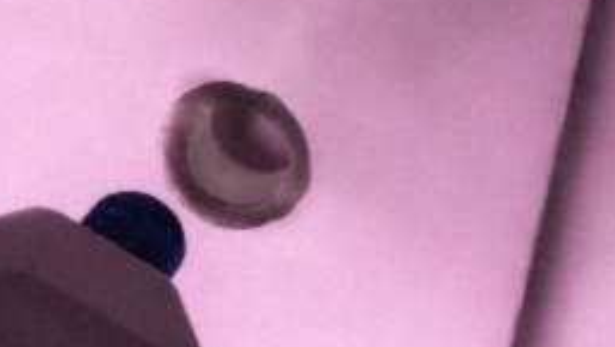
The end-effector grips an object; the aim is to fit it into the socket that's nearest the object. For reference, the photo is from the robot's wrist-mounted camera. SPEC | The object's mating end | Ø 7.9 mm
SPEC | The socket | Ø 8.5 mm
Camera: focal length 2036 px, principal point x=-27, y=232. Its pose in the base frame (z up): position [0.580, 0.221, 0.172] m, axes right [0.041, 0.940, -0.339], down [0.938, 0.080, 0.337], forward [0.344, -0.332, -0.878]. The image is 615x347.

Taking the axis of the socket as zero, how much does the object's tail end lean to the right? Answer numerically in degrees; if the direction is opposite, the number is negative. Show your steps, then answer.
Leading end at x=135, y=238
10 mm back along its center line: x=95, y=288
If it were straight, that would be at x=97, y=286
The difference has a component of 1.5 px to the left
At about 13.75 px/mm, that's 1.5 / 13.75 = 0.1 mm
Its tail end leans asin(0.1 / 10) = 1° that way, so its leading end points to the right
So: -1
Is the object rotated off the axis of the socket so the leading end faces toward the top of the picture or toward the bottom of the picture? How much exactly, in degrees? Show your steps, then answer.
Leading end at x=135, y=238
10 mm back along its center line: x=95, y=288
If it were straight, that would be at x=97, y=286
The difference has a component of 2.5 px toward the bottom of the picture
At about 13.11 px/mm, that's 2.5 / 13.11 = 0.2 mm
Its tail end leans asin(0.2 / 10) = 1° that way, so its leading end points toward the top of the picture
So: 1° up
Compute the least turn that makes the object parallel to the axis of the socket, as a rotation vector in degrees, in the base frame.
[-1, -1, 0]
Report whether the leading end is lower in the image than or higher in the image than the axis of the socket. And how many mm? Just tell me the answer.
0.7 mm lower
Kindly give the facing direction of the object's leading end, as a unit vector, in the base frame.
[-0.02, 0.01, -1.00]
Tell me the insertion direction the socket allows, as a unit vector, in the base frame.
[0.00, 0.00, -1.00]
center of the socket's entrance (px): x=237, y=157
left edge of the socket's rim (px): x=185, y=152
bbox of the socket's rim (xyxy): [186, 108, 288, 207]
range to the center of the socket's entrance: 16.9 cm
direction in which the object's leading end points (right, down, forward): [0.35, -0.35, 0.87]
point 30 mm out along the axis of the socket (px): x=139, y=289
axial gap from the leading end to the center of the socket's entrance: 18.9 mm
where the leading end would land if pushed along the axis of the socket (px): x=196, y=160
